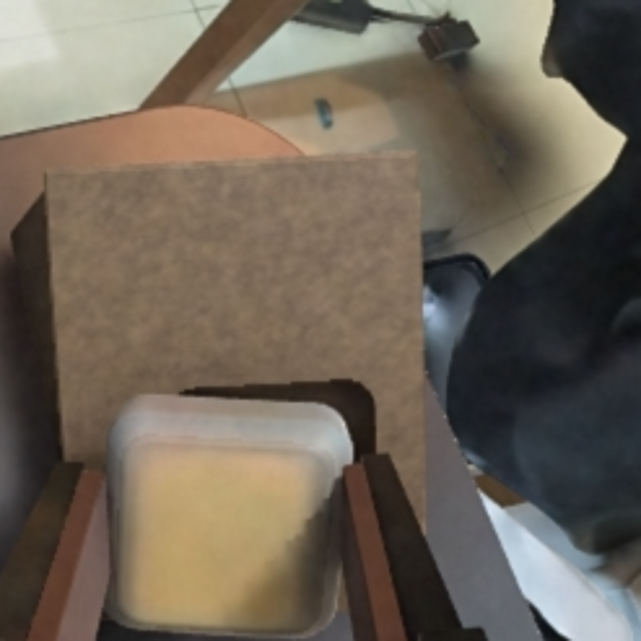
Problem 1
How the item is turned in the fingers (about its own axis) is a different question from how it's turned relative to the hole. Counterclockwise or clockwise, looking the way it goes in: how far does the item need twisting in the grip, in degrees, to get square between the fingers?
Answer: counterclockwise, 6 degrees

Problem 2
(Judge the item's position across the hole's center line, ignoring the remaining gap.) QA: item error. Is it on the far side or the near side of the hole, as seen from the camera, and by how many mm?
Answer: Near side, 4.3 mm

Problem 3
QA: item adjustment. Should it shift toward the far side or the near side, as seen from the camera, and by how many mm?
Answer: Far side, 4.3 mm

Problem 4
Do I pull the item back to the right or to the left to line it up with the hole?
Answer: right

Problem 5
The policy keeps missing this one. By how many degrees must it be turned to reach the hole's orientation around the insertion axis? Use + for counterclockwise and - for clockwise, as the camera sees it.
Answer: 6°

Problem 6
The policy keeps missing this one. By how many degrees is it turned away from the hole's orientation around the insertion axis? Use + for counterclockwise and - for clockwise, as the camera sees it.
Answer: -6°
